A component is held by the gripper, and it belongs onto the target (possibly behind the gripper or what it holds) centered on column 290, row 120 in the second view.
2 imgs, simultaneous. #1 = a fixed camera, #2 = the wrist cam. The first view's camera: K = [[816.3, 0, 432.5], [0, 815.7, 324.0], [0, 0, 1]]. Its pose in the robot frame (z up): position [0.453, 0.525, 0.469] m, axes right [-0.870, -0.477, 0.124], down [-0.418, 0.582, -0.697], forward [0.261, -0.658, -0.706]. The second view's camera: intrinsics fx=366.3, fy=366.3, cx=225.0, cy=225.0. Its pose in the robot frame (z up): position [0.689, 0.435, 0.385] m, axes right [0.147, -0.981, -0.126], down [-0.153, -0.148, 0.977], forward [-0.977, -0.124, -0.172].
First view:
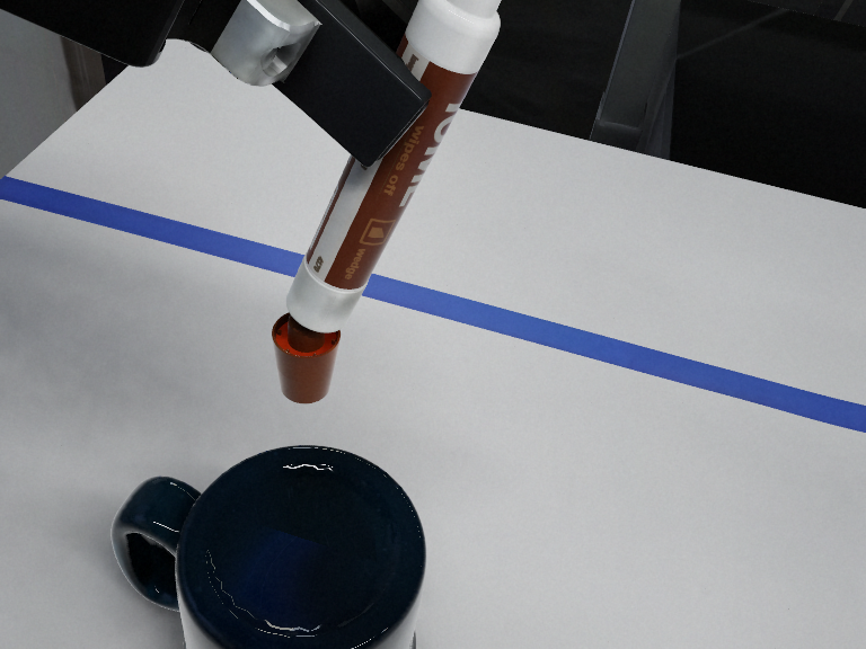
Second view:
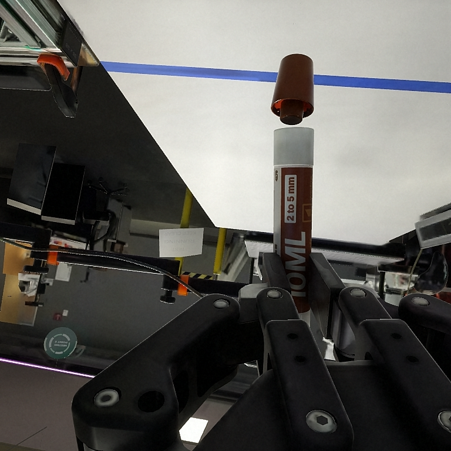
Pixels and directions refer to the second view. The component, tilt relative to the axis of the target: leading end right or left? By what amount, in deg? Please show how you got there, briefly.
Leading end at [293, 130]
50 mm back along its center line: [292, 240]
If it were straight, that would be at [282, 240]
The difference has a component of 10.2 px right
At about 2.3 px/mm, that's 10.2 / 2.3 = 4.4 mm
Its rear end leans asin(4.4 / 50) = 5° that way, so its leading end points left
Answer: 5° left
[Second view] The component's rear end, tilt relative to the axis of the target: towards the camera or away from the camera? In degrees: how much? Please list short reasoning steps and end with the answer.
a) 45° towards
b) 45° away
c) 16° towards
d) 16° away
If it were straight, the component would be seen about 65° from end-on
It's seen about 81° from end-on
Its rear end leans 81 - 65 = 16° away from the camera, so its leading end points towards the camera
Answer: d
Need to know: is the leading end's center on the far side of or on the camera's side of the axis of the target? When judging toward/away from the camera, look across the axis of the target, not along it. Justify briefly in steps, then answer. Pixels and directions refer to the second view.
The second view: leading end at [293, 130], target at [290, 120]
The first view: leading end at [317, 308], target at [306, 319]
Let g be the gap along the axis, d the offset away from the second view's camera, and s the offset to the right in the second view
s ≈ 1.7 mm
In the second view it looks 3.9 mm out along the axis: 0.89 g + 0.45 d = 3.9
In the first view it looks 2.7 mm across the axis (right is positive): 0.95 d + 0.31 s = 2.7
Solving: g = 3.2 mm, d = 2.3 mm
Answer: Far side
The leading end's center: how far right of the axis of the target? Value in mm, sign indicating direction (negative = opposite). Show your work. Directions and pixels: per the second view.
Leading end at [293, 130], target at [290, 120]
Gap along the axis ≈ 3.2 mm
Pushed straight on, it lands at [294, 123]
Its miss has a component of 3.8 px right
Scale that way ≈ 2.27 px/mm
Offset = 3.8 / 2.27 = 1.7 mm
Answer: 1.7
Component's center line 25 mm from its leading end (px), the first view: [349, 242]
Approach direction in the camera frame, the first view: [-0.12, 0.70, 0.71]
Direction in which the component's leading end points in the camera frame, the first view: [-0.41, 0.66, 0.63]
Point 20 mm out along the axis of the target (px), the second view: [286, 163]
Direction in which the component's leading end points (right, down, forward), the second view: [0.00, -0.99, -0.10]
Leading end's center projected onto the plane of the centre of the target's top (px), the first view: [316, 317]
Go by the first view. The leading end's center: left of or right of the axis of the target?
Right
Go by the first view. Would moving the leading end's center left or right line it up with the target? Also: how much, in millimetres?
2.7 mm left
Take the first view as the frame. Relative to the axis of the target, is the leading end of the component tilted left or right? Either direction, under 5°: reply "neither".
Left
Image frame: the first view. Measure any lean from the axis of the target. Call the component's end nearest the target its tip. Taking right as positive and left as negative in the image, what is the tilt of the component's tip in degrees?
-17°
